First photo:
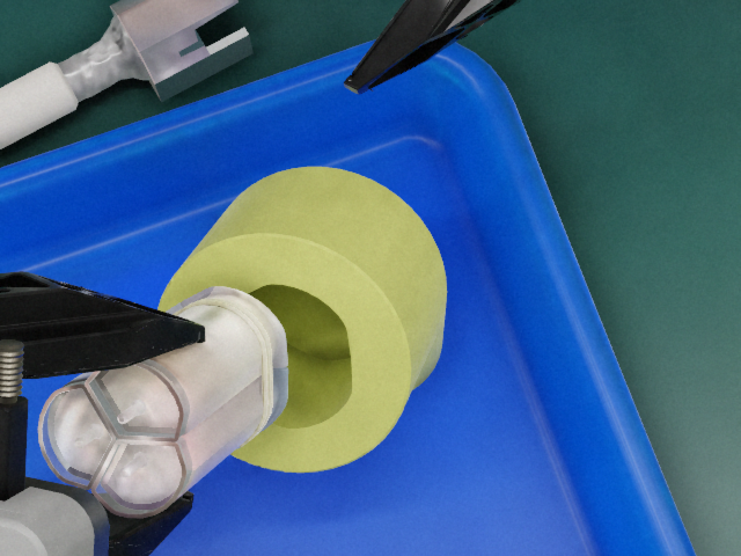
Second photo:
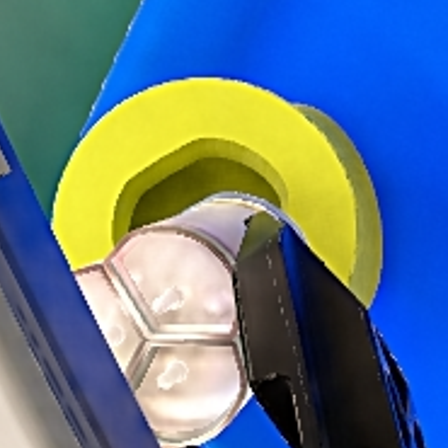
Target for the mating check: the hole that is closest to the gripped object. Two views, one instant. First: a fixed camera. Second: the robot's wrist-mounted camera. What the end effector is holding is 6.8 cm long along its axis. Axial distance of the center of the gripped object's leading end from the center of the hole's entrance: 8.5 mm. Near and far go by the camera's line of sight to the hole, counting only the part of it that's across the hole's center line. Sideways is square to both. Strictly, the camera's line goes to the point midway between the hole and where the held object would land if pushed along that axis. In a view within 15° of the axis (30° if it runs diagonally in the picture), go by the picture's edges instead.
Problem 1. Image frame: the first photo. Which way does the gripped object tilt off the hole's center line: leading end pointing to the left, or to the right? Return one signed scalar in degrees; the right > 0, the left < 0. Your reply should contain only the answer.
8
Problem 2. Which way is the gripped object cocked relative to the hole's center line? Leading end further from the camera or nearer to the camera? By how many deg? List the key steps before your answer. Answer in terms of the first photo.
If it were straight, the gripped object would be seen about 33° from end-on
It's seen about 24° from end-on
Its back end leans 33 - 24 = 9° nearer to the camera, so its leading end points further from the camera
Final answer: Further, 9 degrees
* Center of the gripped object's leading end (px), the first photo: (219, 363)
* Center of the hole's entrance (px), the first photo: (279, 357)
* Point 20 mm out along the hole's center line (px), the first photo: (256, 395)
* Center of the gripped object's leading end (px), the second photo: (226, 286)
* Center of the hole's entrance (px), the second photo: (204, 229)
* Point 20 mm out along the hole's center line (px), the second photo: (201, 224)
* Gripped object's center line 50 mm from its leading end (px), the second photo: (168, 325)
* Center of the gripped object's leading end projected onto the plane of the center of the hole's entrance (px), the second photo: (226, 286)
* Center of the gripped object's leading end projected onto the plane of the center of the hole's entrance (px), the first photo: (229, 348)
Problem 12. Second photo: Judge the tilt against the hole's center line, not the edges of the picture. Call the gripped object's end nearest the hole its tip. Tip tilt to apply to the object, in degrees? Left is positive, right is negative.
+10°
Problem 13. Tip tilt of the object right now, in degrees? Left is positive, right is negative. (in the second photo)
-10°
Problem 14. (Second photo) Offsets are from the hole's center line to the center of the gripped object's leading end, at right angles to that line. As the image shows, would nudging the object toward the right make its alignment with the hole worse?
Yes
